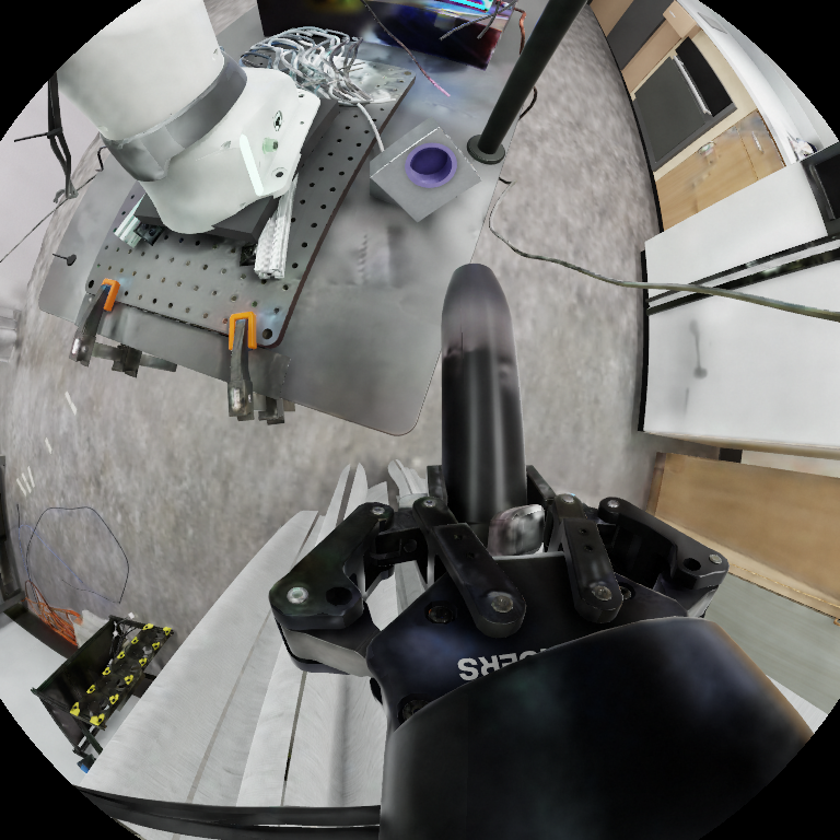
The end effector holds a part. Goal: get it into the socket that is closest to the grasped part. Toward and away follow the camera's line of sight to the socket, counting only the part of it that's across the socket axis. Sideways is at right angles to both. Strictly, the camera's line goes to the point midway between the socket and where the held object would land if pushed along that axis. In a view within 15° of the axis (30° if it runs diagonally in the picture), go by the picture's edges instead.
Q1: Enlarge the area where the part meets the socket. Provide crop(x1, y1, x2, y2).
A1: crop(190, 20, 700, 530)
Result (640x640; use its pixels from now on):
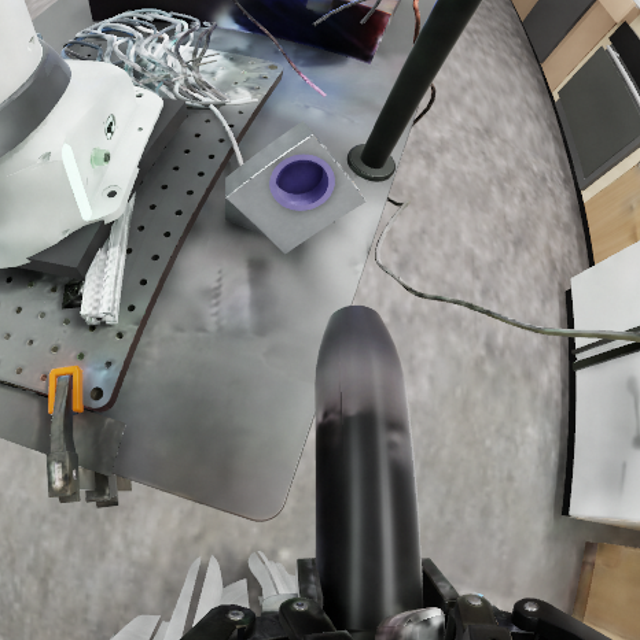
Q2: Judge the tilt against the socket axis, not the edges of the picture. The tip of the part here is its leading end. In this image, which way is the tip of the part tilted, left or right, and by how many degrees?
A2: Right, 10 degrees
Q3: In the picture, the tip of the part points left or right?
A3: right
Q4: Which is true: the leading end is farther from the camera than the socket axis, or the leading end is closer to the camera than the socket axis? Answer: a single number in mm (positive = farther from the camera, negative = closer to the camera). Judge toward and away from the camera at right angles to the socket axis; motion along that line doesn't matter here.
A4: 13
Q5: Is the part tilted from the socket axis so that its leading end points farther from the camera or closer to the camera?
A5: Closer
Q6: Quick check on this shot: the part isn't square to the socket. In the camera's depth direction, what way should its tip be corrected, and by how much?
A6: Away from the camera, 8°
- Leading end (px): (354, 320)
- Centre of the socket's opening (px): (302, 183)
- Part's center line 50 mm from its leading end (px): (361, 412)
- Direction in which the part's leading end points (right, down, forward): [0.02, -0.96, 0.29]
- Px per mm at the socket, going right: 1.4
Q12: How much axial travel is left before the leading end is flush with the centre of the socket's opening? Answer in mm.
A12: Unclear from this far: roughly 142 to 176 mm. A closer look would settle it.
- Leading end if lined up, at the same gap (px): (348, 300)
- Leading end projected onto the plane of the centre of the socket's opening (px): (308, 197)
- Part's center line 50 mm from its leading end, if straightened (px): (380, 399)
